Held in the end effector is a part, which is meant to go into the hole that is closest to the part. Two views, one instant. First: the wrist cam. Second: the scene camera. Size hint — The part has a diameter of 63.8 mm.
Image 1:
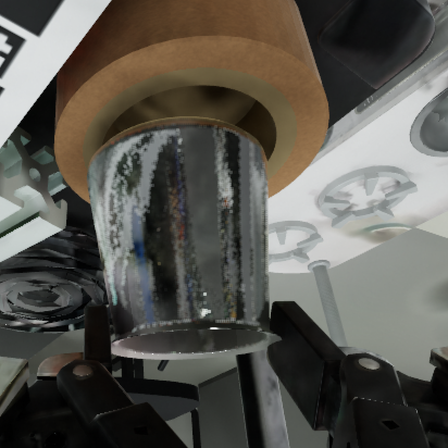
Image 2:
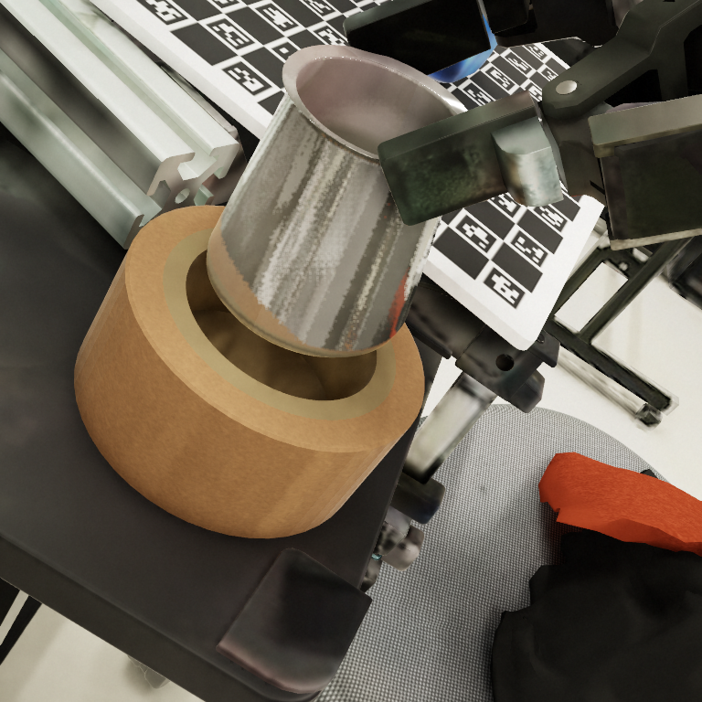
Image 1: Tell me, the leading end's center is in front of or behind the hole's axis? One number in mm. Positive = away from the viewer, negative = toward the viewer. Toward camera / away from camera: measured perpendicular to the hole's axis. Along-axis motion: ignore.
-4.6

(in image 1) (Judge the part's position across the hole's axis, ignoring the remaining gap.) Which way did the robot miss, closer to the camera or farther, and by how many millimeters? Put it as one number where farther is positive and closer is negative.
-4.6 mm

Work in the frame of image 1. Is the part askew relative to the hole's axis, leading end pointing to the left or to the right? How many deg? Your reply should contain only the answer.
2 deg right

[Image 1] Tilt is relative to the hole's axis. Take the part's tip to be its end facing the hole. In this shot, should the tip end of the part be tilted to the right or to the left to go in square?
It should be tilted to the left.

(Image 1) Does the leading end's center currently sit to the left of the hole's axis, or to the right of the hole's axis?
Left

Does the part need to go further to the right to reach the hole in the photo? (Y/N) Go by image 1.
Y

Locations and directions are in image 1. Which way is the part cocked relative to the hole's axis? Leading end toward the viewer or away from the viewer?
Toward
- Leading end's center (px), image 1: [173, 160]
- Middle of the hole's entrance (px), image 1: [187, 152]
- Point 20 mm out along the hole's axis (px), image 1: [192, 195]
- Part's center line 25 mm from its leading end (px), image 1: [178, 223]
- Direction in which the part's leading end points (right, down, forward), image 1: [-0.02, -0.94, 0.34]
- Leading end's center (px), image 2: [303, 290]
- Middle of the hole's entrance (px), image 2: [285, 317]
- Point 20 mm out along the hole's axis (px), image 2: [316, 270]
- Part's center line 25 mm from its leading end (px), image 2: [329, 228]
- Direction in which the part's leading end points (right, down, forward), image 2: [-0.34, 0.68, 0.65]
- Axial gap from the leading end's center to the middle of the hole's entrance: 6.9 mm
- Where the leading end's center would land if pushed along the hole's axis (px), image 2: [293, 306]
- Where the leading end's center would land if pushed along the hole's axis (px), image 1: [172, 146]
